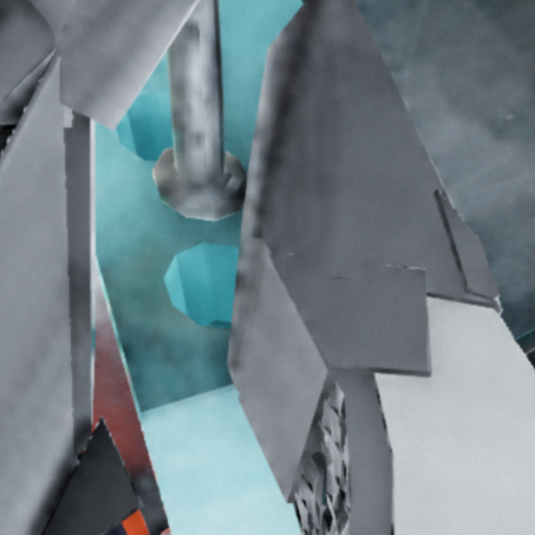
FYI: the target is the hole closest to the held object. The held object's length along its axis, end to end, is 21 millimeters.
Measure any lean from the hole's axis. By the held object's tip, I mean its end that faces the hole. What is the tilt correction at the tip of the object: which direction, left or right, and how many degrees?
Right, 4°
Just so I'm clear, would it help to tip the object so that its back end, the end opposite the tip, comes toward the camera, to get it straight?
Yes
